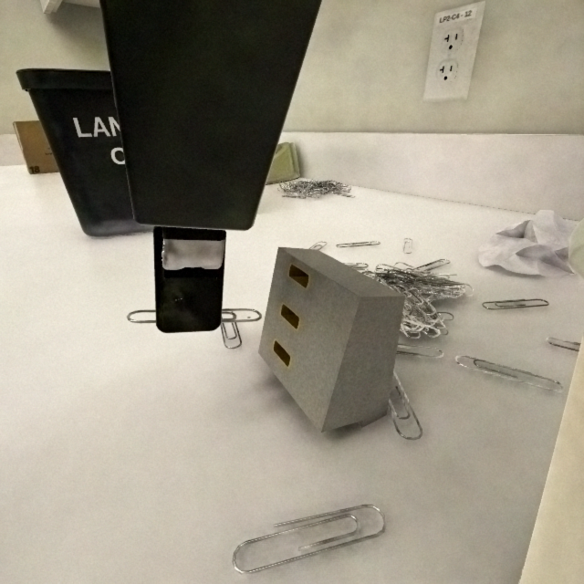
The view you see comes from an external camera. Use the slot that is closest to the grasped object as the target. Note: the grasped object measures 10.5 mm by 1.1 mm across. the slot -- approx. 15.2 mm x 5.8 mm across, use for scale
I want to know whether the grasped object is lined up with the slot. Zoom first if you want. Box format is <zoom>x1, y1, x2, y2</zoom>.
<zoom>190, 240, 340, 390</zoom>
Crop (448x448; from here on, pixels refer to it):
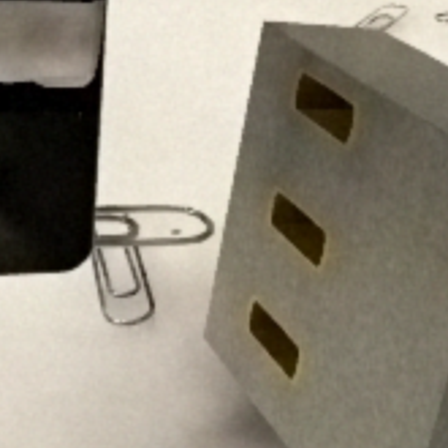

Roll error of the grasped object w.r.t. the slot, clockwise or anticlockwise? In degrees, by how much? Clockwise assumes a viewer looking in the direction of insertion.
1° clockwise

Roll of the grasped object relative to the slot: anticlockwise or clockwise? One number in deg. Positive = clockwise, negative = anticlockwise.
+1

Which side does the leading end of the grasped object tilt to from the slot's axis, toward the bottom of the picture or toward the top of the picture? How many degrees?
2° down
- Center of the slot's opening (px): (297, 227)
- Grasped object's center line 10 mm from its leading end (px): (140, 225)
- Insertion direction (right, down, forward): [0.85, -0.01, 0.53]

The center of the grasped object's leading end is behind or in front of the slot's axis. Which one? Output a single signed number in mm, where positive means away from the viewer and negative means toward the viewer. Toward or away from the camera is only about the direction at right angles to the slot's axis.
-4.5

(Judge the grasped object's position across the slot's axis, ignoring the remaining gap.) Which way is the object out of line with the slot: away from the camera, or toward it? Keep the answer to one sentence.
It is out of line toward the camera.
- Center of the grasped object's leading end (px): (213, 223)
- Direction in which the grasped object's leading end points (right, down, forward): [0.94, 0.00, 0.35]
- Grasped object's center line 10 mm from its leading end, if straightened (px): (145, 227)

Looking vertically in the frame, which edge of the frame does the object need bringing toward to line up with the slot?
The bottom edge
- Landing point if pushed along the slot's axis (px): (313, 218)

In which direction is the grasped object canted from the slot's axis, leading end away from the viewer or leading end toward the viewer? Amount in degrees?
12° toward

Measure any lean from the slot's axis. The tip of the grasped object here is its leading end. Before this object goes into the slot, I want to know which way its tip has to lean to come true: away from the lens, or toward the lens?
Away from the lens
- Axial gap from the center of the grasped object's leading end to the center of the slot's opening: 15.9 mm
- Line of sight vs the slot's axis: 59°
